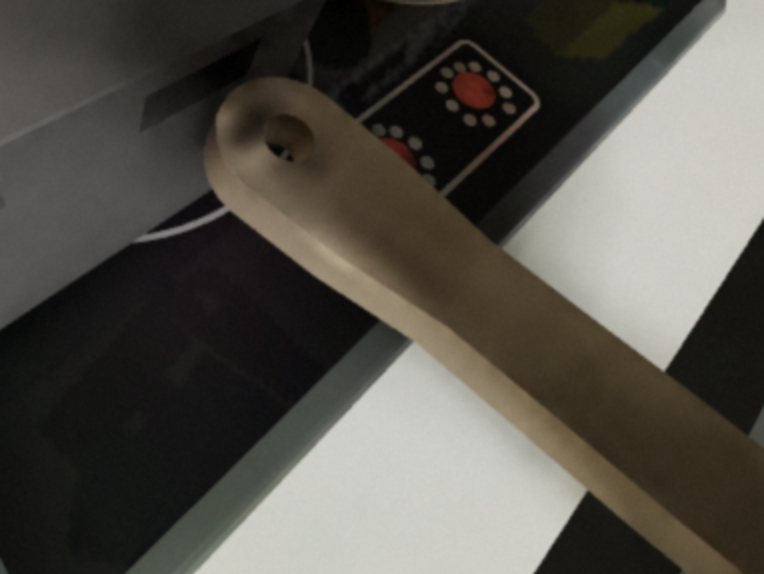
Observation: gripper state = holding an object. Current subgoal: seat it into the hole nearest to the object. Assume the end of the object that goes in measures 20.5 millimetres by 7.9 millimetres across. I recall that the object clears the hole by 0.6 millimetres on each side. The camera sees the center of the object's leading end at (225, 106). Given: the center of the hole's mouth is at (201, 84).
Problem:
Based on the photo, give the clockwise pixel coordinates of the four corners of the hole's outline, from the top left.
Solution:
(145, 96), (261, 37), (246, 74), (139, 133)
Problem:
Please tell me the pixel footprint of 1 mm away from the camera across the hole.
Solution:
2.6
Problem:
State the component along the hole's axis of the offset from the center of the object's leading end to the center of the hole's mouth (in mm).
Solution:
5 mm
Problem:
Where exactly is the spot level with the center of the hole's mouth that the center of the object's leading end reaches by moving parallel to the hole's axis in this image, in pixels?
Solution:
(203, 82)
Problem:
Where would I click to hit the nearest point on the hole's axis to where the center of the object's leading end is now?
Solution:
(223, 108)
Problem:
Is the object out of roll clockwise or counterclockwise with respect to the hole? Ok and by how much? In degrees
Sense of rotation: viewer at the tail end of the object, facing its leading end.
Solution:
counterclockwise, 0.6°
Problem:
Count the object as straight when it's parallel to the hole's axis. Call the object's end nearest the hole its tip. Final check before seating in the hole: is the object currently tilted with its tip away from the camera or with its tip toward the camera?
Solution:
It is tilted with its tip 8.2° toward the camera.
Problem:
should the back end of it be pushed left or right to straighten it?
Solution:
left
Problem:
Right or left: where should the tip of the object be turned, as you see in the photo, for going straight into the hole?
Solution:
right
